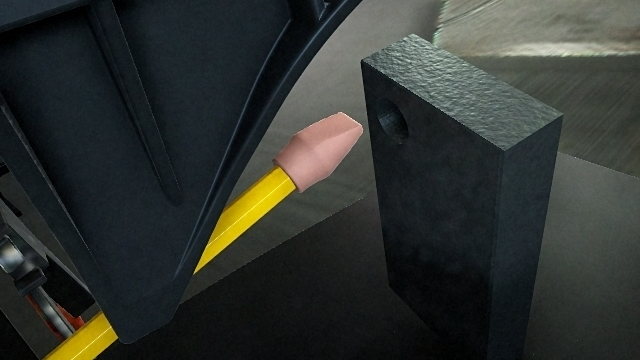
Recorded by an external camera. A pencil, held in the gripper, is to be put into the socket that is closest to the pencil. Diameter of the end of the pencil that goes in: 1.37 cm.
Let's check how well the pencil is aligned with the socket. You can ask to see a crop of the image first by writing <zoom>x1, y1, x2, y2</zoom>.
<zoom>190, 0, 480, 290</zoom>
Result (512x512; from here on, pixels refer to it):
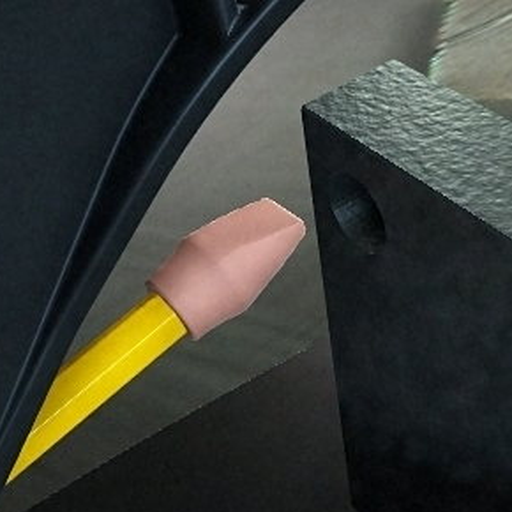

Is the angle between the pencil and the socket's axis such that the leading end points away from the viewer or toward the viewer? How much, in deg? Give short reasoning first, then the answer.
If it were straight, the pencil would be seen about 66° from end-on
It's seen about 73° from end-on
Its rear end leans 73 - 66 = 7° away from the viewer, so its leading end points toward the viewer
Answer: 7 degrees toward

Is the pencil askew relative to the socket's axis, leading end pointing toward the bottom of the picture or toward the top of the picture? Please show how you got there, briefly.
Leading end at (288, 212)
30 mm back along its center line: (133, 342)
If it were straight, that would be at (113, 308)
The difference has a component of 39.3 px toward the bottom of the picture
At about 7.12 px/mm, that's 39.3 / 7.12 = 5.5 mm
Its rear end leans asin(5.5 / 30) = 11° that way, so its leading end points toward the top of the picture
Answer: Up

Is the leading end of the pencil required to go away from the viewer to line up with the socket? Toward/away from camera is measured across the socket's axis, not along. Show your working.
Leading end at (288, 212), socket at (356, 213)
Gap along the axis ≈ 13.5 mm
Pushed straight in, it lands at (360, 173)
Its miss has a component of 22.6 px toward the viewer
Scale that way ≈ 3.01 px/mm
Offset = 22.6 / 3.01 = 7.5 mm
Answer: Yes

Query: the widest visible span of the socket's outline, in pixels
92

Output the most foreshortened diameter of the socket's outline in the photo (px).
42

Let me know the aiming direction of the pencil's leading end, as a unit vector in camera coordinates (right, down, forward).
[0.75, -0.64, 0.19]

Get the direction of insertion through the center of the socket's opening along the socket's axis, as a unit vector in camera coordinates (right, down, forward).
[0.83, -0.47, 0.30]
